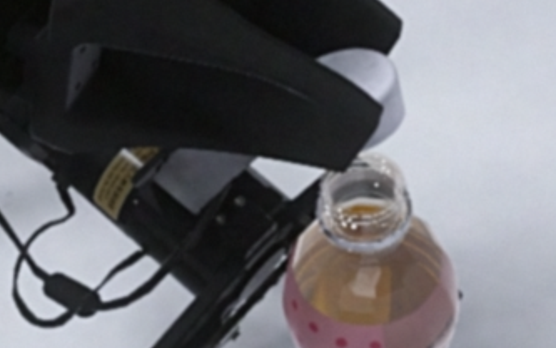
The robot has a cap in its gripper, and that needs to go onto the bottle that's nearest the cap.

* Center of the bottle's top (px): [363, 182]
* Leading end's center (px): [350, 118]
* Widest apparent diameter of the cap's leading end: 112 px
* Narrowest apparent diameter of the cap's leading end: 68 px
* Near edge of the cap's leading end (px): [351, 155]
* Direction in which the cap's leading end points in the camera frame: [0.27, 0.71, 0.65]
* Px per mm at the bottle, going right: 3.4
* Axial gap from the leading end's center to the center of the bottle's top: 25 mm
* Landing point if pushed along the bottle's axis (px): [355, 178]
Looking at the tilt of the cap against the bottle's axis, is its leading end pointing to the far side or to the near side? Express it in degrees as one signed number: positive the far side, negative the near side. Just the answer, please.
-7
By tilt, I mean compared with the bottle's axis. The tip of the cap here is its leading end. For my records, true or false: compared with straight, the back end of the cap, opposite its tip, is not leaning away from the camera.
False
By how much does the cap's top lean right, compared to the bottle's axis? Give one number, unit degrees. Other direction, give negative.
-10
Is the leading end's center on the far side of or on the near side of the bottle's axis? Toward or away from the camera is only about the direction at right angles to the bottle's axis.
Far side
